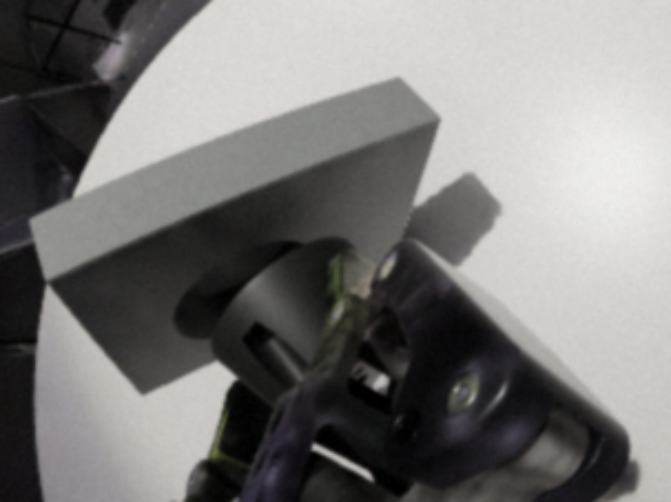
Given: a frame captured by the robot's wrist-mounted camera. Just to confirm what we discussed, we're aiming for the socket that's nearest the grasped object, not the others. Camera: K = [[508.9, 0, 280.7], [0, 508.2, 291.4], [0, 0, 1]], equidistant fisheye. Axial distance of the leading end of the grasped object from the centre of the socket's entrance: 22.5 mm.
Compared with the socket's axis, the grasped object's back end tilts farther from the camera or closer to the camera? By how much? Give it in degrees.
closer, 1 degree

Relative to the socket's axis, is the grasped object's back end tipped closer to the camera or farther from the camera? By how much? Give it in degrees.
closer, 1 degree

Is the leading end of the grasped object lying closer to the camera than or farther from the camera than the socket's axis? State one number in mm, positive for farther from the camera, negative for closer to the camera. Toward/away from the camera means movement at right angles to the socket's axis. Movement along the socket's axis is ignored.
-22.4

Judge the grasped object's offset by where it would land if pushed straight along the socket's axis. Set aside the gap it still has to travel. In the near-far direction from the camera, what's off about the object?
It's too near the camera.

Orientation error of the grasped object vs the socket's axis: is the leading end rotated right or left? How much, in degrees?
left, 8 degrees

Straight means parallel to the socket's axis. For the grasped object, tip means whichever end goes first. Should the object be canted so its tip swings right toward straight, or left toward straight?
Right
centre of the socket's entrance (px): [246, 294]
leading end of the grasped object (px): [286, 304]
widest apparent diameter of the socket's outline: 157 px
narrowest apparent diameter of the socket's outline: 70 px
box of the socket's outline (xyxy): [173, 241, 315, 339]
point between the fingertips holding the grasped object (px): [305, 330]
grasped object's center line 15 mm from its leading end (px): [312, 335]
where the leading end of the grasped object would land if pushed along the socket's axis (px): [258, 256]
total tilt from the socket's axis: 8 degrees
